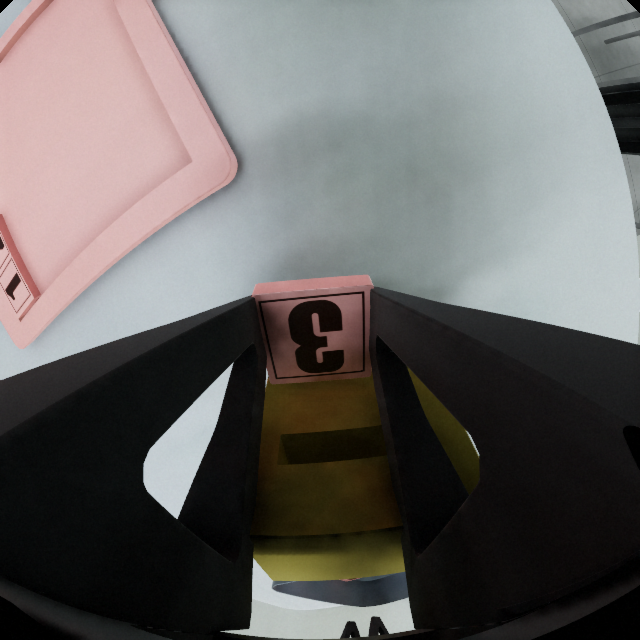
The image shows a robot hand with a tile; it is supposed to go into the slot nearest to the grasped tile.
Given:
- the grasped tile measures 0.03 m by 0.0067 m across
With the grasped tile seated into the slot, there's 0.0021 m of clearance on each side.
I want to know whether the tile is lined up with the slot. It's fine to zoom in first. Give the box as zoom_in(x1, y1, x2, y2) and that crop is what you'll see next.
zoom_in(200, 260, 490, 550)
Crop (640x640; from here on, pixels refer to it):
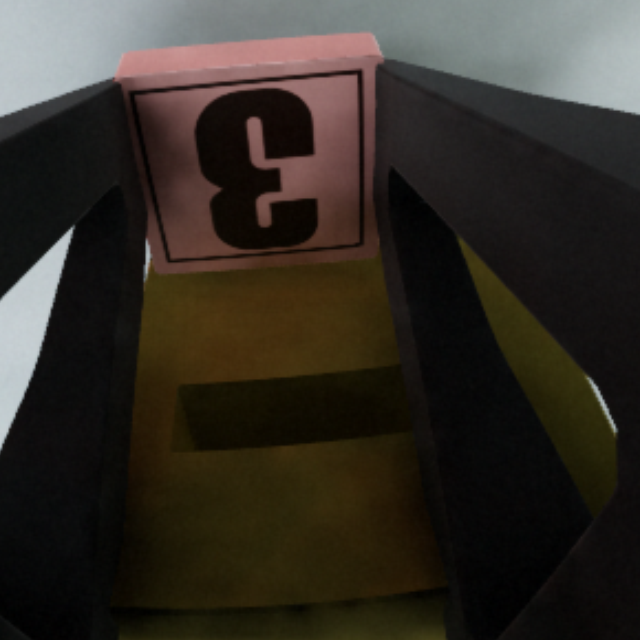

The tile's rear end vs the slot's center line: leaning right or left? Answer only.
right

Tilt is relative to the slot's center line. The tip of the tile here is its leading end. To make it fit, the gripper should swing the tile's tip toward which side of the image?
Right

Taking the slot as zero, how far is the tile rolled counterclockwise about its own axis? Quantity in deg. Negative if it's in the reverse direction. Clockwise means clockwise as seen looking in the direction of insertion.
+1

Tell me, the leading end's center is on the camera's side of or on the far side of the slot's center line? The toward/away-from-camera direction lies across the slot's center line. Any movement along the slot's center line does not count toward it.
far side

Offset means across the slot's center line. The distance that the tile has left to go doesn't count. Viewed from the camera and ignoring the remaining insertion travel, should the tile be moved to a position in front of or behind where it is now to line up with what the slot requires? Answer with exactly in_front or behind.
in_front

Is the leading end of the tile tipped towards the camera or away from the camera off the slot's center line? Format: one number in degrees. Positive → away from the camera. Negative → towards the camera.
+8

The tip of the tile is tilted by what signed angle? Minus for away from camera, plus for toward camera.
-8°

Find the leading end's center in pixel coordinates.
(265, 251)

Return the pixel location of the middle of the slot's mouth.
(317, 407)

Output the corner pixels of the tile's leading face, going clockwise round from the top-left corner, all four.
(159, 242), (370, 226), (378, 258), (155, 275)

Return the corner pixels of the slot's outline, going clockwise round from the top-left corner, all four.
(177, 384), (449, 357), (470, 422), (169, 452)

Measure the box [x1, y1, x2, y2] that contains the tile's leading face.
[155, 226, 378, 275]

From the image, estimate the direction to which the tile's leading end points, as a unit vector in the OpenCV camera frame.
[0.07, 0.84, 0.54]

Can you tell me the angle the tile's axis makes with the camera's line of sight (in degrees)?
47°

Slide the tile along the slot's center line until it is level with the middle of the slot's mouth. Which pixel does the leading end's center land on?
(271, 295)

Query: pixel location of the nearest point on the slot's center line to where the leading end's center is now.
(313, 360)
